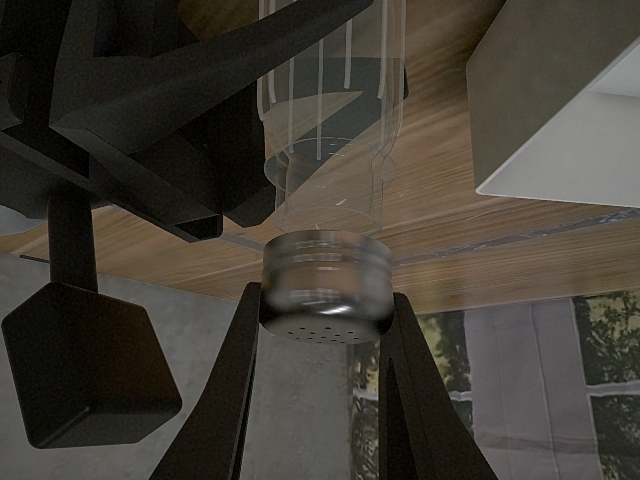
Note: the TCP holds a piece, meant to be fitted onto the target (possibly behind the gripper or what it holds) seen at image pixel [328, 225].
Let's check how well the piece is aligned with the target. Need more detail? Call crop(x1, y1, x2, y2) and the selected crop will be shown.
crop(220, 160, 450, 390)
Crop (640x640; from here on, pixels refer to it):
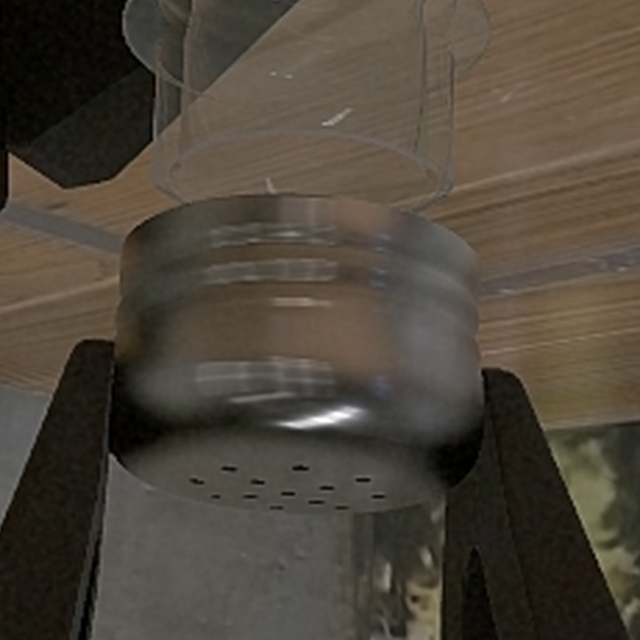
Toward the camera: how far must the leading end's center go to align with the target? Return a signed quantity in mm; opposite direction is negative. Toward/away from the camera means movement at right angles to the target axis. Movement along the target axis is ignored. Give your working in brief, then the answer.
Leading end at x=300, y=266, target at x=302, y=182
Gap along the axis ≈ 10.4 mm
Pushed straight on, it lands at x=303, y=162
Its miss has a component of 19.8 px toward the camera
Scale that way ≈ 3.6 px/mm
Offset = 19.8 / 3.6 = 5.5 mm
Answer: -5.5
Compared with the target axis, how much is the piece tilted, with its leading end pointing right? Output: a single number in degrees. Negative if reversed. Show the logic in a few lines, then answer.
Leading end at x=300, y=266
20 mm back along its center line: x=289, y=478
If it were straight, that would be at x=294, y=482
The difference has a component of 5.5 px left
At about 11.34 px/mm, that's 5.5 / 11.34 = 0.5 mm
Its tail end leans asin(0.5 / 20) = 1° that way, so its leading end points right
Answer: 1
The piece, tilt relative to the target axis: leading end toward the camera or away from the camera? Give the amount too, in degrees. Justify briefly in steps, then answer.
If it were straight, the piece would be seen about 73° from end-on
It's seen about 69° from end-on
Its tail end leans 73 - 69 = 4° toward the camera, so its leading end points away from the camera
Answer: Away, 4°
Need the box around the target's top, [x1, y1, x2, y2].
[153, 124, 453, 229]
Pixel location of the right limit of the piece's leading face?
x=479, y=275
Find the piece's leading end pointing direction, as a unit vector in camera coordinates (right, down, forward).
[0.06, -0.92, 0.39]
